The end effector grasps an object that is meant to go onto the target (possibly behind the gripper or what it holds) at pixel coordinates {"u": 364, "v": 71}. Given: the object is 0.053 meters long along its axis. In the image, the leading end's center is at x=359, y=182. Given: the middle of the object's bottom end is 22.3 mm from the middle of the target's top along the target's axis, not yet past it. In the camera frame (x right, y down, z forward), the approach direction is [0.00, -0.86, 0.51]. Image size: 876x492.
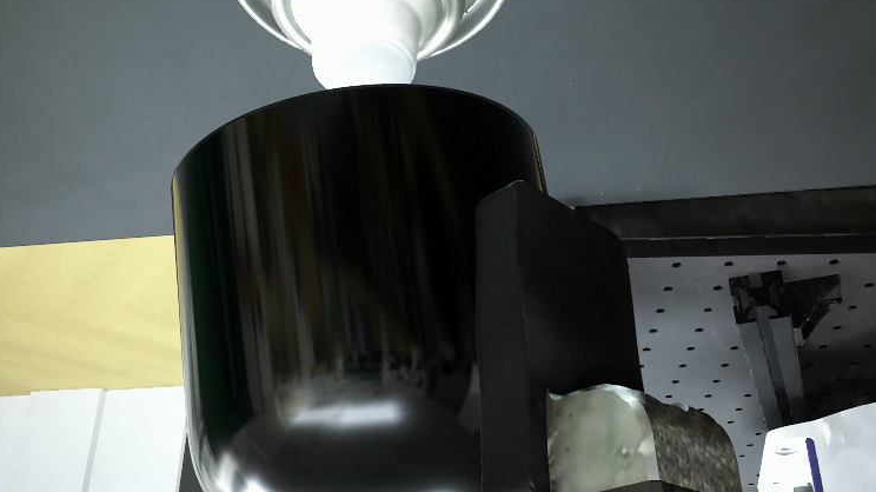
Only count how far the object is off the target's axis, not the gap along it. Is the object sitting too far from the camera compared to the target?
No

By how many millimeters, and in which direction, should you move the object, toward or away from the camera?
1.6 mm away from the camera

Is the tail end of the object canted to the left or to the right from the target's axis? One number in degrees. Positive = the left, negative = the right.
-9

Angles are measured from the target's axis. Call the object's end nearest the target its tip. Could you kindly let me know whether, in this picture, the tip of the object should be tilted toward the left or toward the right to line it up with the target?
The tip should be tilted toward the right.

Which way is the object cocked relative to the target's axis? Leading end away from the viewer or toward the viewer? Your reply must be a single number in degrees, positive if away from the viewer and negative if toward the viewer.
-7

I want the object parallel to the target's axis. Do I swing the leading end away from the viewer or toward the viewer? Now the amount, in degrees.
away, 7°

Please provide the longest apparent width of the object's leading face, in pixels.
368 px

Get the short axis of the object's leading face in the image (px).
166 px

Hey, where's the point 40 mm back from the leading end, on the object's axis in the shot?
x=397, y=457

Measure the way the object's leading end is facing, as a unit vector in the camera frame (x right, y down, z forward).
[-0.15, -0.91, 0.38]

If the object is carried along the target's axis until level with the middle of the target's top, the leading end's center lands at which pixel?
x=364, y=65
